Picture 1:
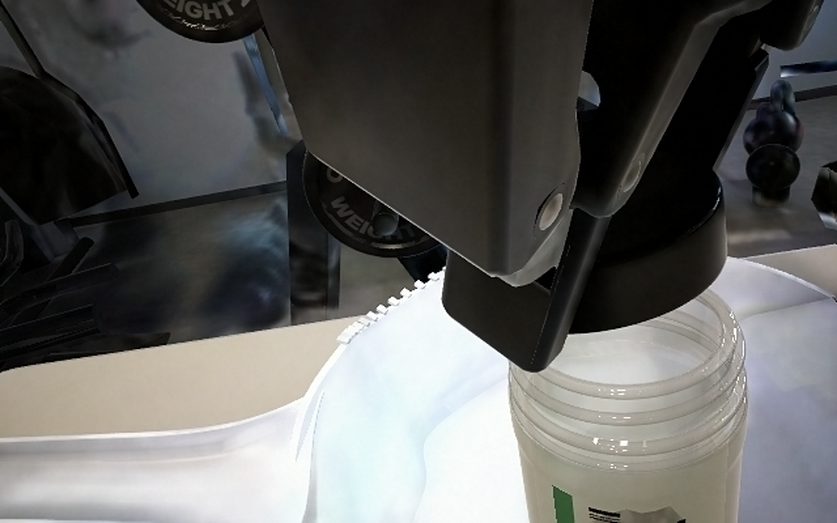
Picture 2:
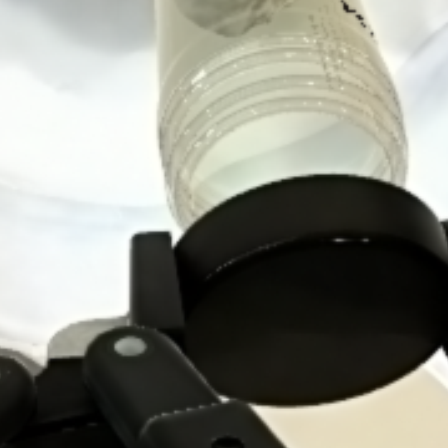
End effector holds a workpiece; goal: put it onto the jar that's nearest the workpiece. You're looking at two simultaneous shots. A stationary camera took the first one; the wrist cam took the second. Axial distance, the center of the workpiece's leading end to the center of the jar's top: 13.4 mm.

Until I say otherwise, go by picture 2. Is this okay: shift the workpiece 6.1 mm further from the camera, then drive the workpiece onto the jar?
Not yet. That move goes the wrong way. Tilt the workpiece's rear end 5 degrees nearer to the camera, pivoting on its leading end. Move the workpiece 6.1 mm nearer to the camera. Then push it straight on.
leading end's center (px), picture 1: (585, 258)
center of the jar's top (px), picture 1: (619, 319)
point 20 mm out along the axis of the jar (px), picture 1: (616, 231)
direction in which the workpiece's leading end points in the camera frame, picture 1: [0.25, 0.86, 0.45]
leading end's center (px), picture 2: (307, 272)
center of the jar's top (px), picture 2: (292, 196)
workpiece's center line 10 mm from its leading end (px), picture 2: (315, 319)
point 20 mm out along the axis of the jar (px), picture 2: (306, 277)
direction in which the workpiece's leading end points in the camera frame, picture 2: [-0.02, -0.72, 0.69]
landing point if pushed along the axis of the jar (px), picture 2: (297, 220)
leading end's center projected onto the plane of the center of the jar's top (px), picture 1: (588, 314)
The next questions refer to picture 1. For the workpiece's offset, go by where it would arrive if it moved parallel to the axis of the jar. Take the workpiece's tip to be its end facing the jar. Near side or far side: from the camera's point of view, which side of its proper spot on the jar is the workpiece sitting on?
Far side
